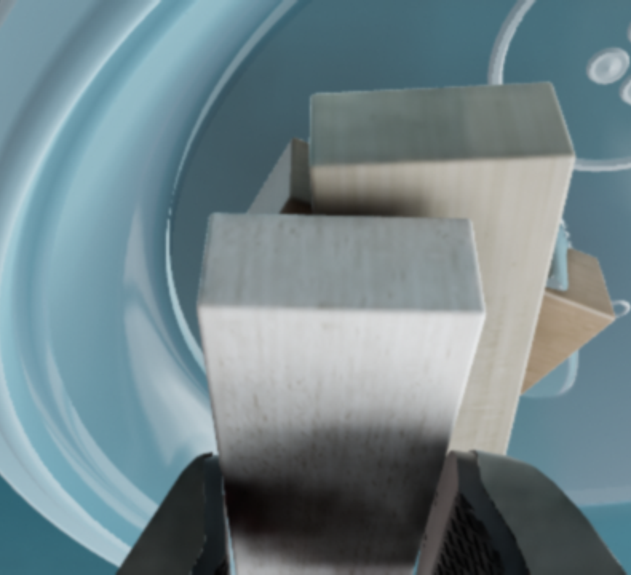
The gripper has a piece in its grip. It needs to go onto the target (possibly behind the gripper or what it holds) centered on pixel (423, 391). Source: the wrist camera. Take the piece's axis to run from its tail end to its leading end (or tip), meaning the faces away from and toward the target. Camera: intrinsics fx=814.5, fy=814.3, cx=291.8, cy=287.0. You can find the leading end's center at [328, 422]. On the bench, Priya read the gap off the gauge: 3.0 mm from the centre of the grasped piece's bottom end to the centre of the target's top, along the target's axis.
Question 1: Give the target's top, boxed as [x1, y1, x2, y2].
[305, 156, 579, 523]
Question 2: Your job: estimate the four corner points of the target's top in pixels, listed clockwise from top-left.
[305, 168], [579, 156], [492, 521], [335, 523]
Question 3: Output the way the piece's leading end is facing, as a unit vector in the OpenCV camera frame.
[0.03, -0.76, 0.65]
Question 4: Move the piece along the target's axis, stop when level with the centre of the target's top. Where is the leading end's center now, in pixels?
[328, 405]
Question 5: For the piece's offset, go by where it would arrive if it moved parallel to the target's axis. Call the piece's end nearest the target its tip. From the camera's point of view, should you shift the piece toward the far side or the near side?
The near side
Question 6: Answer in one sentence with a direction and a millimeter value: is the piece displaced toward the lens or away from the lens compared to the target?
It is displaced 3 mm away from the lens.
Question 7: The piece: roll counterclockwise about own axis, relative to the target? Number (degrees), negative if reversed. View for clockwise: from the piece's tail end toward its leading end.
-4
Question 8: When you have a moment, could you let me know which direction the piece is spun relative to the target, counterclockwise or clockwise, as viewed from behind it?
Clockwise
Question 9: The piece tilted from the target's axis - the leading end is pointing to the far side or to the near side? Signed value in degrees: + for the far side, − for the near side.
-1
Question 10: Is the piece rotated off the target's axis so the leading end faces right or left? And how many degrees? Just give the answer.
Right, 1 degree
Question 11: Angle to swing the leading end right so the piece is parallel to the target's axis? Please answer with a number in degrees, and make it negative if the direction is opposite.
-1
